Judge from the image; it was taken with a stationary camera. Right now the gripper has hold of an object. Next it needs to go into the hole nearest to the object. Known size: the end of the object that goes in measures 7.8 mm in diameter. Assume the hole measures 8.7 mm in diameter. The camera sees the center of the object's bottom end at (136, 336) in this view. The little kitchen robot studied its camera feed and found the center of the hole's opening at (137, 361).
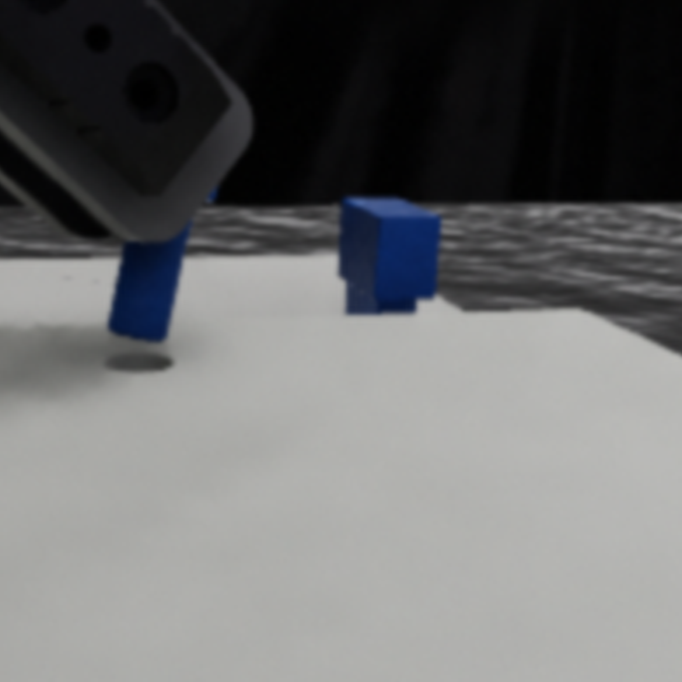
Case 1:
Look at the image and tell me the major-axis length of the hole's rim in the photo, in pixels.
70
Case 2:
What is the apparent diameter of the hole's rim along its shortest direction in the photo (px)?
20
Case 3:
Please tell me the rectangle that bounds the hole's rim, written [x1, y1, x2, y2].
[102, 351, 172, 371]
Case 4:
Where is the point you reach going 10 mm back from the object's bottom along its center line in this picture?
(152, 259)
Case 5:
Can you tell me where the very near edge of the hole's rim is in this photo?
(137, 371)
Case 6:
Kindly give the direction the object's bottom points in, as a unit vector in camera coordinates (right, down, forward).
[-0.21, 0.97, 0.08]
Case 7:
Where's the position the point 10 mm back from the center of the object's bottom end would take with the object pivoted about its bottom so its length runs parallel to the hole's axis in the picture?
(137, 259)
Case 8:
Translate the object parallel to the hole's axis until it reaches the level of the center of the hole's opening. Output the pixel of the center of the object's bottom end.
(136, 353)
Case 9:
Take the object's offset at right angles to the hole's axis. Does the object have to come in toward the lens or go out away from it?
in
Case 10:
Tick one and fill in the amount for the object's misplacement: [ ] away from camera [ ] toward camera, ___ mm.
Away from camera, 4 mm
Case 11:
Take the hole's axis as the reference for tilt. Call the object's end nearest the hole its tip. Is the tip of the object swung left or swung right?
It's swung left.
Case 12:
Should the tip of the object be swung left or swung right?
It should be swung right.
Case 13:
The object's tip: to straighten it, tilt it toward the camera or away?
Away, by 9°.
